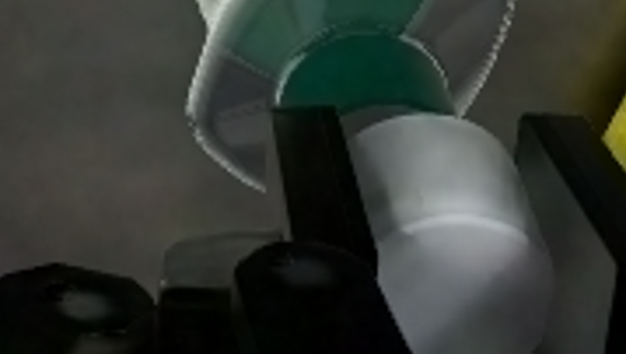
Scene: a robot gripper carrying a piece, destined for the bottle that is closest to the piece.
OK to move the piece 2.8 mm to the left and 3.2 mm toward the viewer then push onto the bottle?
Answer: No. Swing the piece's tail end 5° toward the viewer, pivoting on its leading end. Then make that move, and push it straight on.

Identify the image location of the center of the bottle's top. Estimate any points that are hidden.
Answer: (381, 178)

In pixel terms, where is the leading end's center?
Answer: (414, 200)

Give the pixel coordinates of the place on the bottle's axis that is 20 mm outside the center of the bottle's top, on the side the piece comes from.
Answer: (409, 281)

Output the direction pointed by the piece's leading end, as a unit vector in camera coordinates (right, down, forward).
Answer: [0.00, -0.54, 0.84]

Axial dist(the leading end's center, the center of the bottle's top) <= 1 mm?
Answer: Yes

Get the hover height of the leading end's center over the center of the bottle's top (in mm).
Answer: 1.0

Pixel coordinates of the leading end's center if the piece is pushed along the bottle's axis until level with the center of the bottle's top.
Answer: (413, 195)

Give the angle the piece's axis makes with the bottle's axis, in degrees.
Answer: 5
